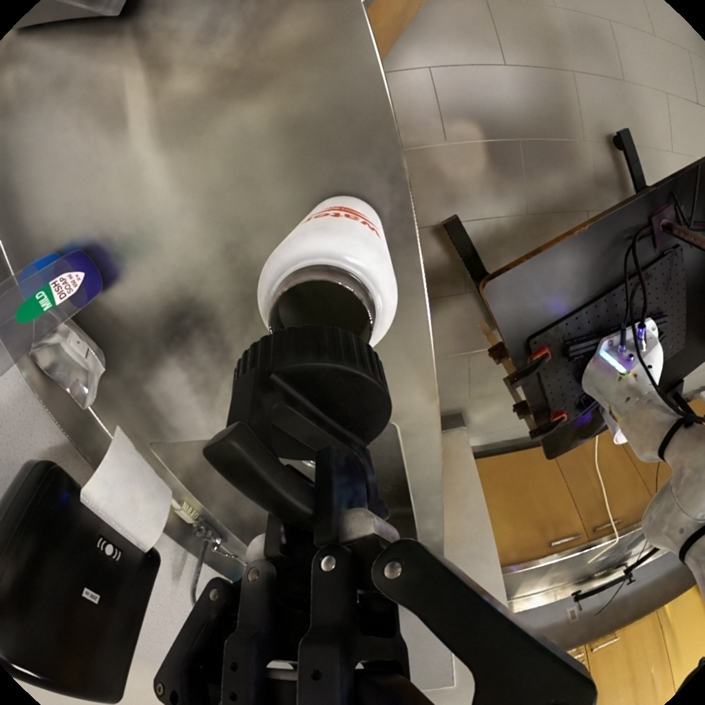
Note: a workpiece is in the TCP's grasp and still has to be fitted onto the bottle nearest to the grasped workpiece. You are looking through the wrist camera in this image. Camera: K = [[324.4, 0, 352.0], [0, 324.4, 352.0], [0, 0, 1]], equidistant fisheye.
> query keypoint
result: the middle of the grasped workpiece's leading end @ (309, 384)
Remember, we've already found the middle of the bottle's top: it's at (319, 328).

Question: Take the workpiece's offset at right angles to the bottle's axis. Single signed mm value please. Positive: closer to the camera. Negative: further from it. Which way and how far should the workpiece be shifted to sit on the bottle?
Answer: 9

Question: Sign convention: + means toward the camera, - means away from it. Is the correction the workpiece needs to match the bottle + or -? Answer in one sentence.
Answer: The correction is +.

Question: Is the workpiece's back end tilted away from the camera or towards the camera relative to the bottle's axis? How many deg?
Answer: 6 degrees away

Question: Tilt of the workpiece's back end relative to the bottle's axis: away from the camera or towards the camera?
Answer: Away

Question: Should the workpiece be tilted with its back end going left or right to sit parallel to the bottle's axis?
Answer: Left

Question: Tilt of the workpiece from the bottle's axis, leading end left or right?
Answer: Left
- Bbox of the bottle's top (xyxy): [267, 277, 372, 370]
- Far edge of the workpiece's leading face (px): (298, 426)
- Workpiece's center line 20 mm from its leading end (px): (311, 419)
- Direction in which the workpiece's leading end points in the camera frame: [-0.13, -0.67, 0.73]
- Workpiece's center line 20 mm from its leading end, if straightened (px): (302, 414)
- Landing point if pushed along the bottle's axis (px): (318, 341)
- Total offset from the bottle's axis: 9 mm
